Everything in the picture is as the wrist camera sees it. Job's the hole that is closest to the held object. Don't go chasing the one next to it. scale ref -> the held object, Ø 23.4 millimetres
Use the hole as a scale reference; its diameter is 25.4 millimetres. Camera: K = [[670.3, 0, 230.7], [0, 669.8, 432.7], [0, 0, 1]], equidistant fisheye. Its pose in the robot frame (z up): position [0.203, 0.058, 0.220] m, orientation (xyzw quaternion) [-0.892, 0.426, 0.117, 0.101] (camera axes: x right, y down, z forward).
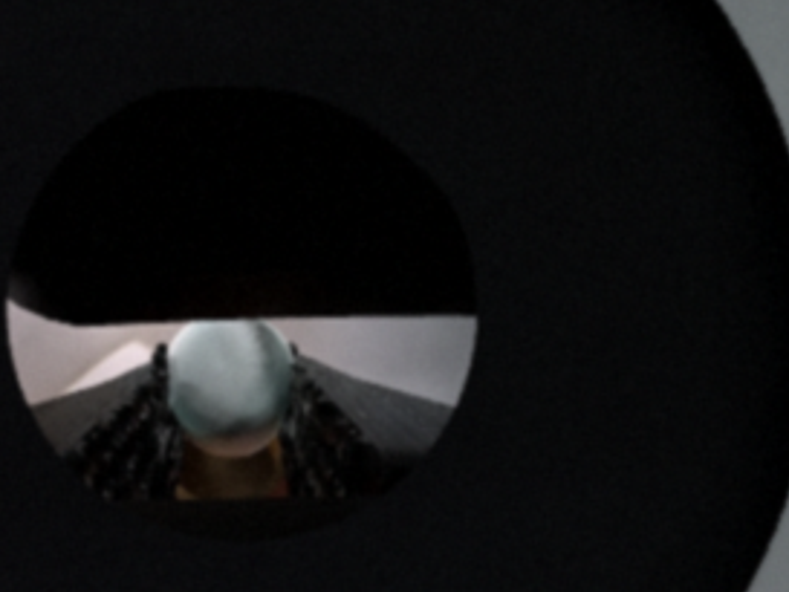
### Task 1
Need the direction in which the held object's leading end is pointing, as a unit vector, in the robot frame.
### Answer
[-0.24, 0.16, -0.96]
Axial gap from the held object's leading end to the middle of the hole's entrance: 10 mm
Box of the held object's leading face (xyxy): [176, 349, 286, 457]
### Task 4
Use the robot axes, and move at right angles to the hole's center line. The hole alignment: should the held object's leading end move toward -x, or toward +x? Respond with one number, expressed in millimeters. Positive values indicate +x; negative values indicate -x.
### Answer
-6
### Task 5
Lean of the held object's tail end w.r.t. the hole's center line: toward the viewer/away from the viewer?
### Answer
Toward
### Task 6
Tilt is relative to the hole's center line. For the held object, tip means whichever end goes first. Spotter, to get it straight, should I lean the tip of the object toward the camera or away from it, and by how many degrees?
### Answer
Toward the camera, 13.8°
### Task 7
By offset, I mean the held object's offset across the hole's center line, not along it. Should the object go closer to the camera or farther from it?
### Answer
Closer
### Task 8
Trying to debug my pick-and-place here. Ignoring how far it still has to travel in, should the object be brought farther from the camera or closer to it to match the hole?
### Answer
Closer
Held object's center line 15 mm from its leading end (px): [230, 385]
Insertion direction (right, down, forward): [0.01, 0.40, 0.92]
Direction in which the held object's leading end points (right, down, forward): [0.02, 0.17, 0.99]
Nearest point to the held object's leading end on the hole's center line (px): [220, 429]
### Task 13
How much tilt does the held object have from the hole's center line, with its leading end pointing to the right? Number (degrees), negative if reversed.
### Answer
+0.9
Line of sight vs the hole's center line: 22.3°
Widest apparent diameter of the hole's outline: 115 px
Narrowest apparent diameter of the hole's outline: 106 px
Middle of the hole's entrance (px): [222, 447]
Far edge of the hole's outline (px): [219, 395]
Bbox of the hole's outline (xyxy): [164, 396, 279, 501]
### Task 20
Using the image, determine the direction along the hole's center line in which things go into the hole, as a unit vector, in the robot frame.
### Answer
[-0.41, 0.00, -0.91]
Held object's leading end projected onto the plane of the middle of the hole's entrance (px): [232, 421]
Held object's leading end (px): [231, 402]
